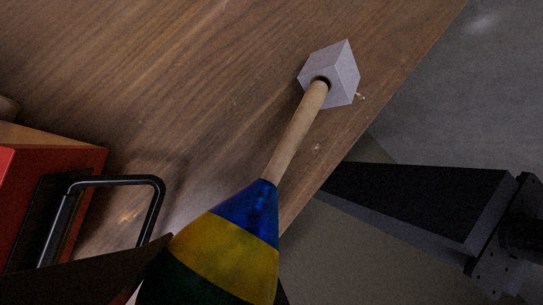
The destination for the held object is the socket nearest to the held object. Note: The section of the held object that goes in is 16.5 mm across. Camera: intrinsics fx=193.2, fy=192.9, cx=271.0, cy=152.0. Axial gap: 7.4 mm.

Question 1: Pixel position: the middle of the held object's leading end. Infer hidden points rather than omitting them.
(320, 86)
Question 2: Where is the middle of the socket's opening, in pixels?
(320, 84)
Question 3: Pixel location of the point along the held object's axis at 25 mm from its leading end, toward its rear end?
(310, 105)
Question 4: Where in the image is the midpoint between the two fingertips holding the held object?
(217, 272)
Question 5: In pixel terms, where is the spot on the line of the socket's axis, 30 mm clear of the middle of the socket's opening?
(309, 107)
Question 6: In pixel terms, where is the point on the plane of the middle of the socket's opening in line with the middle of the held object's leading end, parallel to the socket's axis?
(322, 81)
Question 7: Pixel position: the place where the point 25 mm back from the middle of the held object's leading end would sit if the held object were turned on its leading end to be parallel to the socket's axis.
(310, 106)
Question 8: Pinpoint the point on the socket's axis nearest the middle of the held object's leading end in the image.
(318, 90)
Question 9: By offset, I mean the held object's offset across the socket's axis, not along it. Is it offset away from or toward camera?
Toward
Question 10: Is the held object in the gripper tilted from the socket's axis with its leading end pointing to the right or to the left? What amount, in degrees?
1.9 degrees right
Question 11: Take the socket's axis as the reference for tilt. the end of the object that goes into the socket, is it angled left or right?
right
